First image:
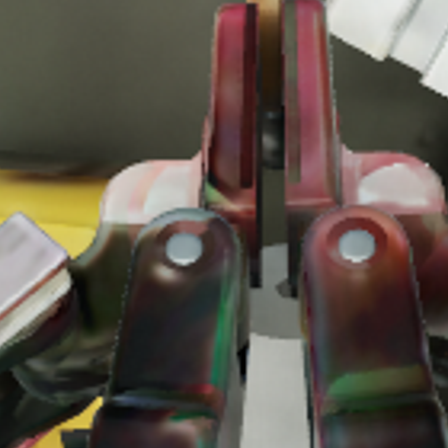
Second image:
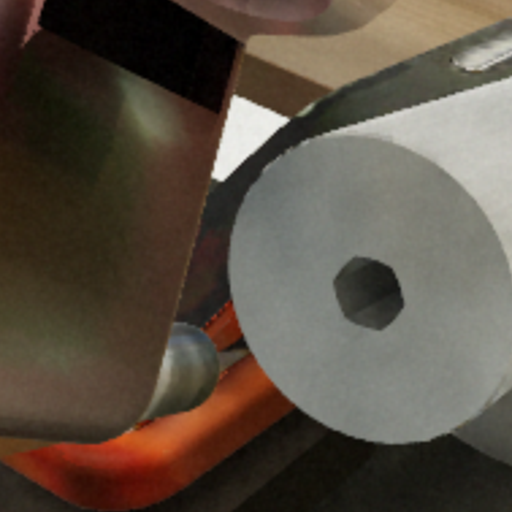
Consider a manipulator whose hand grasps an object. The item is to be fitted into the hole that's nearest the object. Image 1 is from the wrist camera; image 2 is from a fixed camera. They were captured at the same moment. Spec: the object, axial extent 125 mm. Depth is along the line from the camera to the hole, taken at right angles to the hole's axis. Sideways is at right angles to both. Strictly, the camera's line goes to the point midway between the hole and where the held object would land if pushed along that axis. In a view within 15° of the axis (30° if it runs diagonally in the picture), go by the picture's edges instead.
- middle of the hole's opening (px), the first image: (296, 288)
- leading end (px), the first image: (276, 159)
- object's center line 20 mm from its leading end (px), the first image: (273, 65)
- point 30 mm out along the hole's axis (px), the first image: (294, 149)
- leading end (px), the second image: (186, 366)
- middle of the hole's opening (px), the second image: (368, 293)
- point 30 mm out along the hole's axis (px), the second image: (156, 407)
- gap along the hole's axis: 0.030 m
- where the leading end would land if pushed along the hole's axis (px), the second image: (395, 260)
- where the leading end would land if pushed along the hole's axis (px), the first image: (280, 300)
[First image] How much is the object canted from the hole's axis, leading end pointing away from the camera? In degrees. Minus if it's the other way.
14
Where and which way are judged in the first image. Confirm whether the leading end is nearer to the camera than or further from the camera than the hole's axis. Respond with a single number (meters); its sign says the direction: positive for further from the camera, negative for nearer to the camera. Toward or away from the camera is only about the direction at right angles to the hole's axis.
-0.004
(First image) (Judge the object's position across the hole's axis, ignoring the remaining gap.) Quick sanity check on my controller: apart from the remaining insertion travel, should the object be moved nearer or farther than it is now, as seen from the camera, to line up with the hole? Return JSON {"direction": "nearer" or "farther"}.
{"direction": "farther"}
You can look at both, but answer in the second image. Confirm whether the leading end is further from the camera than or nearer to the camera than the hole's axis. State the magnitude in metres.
0.005 m nearer
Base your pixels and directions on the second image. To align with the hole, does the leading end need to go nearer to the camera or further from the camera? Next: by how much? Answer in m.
0.005 m further
